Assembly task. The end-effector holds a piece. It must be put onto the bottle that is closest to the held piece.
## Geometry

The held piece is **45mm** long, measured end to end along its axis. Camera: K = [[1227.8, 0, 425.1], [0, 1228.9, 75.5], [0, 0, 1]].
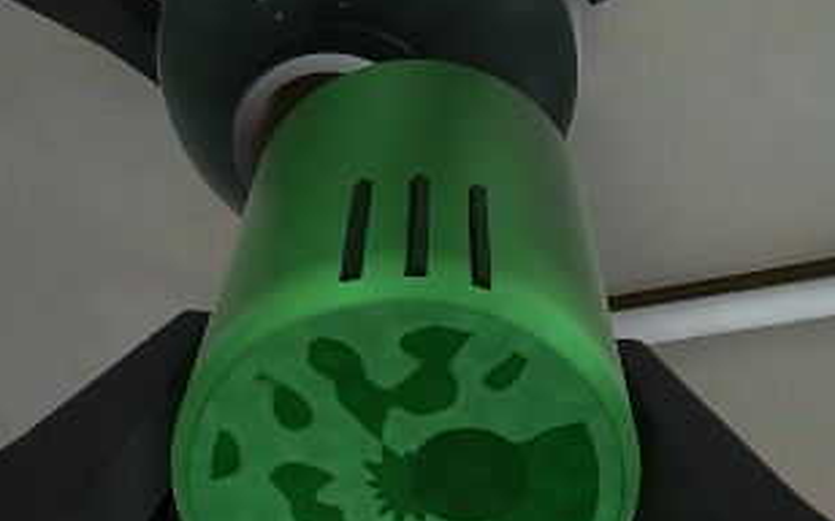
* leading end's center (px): (417, 211)
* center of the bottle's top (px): (332, 153)
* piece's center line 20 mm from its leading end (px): (413, 310)
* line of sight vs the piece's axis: 28°
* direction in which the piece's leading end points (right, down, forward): [0.02, -0.37, 0.93]
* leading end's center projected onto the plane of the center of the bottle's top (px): (428, 163)
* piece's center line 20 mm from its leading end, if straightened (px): (396, 308)
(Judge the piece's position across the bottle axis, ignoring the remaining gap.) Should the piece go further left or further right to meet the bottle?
left
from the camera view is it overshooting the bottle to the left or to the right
to the right
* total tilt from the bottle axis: 5°
